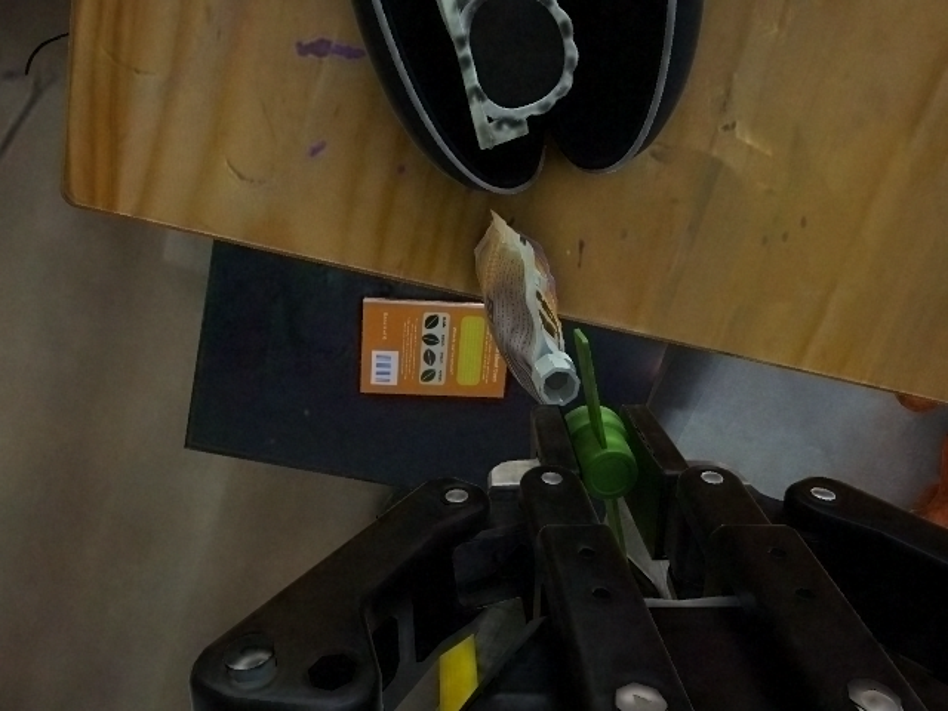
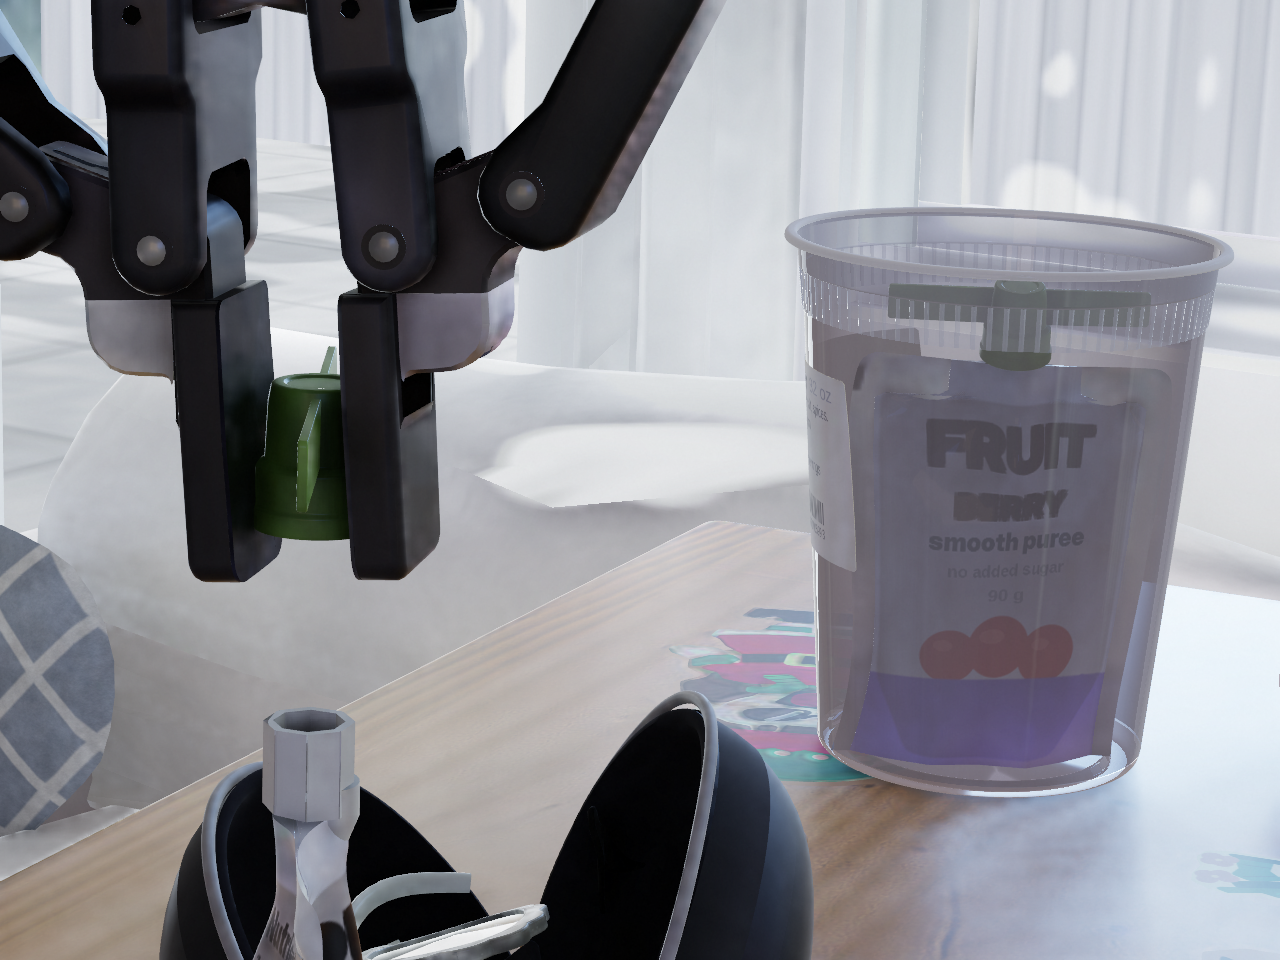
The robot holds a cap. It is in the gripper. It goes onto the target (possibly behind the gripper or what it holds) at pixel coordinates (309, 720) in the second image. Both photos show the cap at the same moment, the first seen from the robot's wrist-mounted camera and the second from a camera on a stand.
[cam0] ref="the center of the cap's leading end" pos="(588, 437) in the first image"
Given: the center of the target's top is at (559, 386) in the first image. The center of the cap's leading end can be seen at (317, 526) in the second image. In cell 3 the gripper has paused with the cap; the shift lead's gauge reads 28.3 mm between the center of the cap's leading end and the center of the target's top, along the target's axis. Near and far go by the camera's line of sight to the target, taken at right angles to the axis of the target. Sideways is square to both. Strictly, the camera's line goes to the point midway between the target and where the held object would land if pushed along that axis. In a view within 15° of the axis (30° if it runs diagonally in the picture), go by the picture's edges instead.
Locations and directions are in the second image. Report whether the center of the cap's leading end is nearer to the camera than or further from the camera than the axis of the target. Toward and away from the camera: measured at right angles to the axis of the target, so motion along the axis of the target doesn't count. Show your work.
The second image: leading end at (317, 526), target at (309, 720)
The first image: leading end at (588, 437), target at (559, 386)
Let g be the gap along the axis, d the offset away from the second image's camera, and s the offset to the right in the second image
s ≈ 0.8 mm
In the second image it looks 26.1 mm out along the axis: 0.95 g + 0.31 d = 26.1
In the first image it looks 14.6 mm out along the axis: 0.42 g - 0.88 d + 0.21 s = 14.6
Solving: g = 28.4 mm, d = -2.8 mm
So: Nearer
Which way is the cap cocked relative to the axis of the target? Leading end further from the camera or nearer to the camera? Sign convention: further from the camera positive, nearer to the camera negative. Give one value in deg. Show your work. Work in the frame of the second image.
If it were straight, the cap would be seen about 76° from end-on
It's seen about 75° from end-on
Its back end leans 76 - 75 = 1° nearer to the camera, so its leading end points further from the camera
So: 1
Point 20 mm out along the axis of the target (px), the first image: (575, 414)
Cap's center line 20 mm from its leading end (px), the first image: (611, 476)
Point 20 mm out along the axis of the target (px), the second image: (310, 580)
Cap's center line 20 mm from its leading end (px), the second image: (320, 380)
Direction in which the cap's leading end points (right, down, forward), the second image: [-0.05, 0.97, 0.24]
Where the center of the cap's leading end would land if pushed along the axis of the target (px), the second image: (315, 727)
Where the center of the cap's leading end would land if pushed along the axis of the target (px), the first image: (564, 394)
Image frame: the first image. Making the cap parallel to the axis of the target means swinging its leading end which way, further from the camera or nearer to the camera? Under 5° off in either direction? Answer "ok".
ok
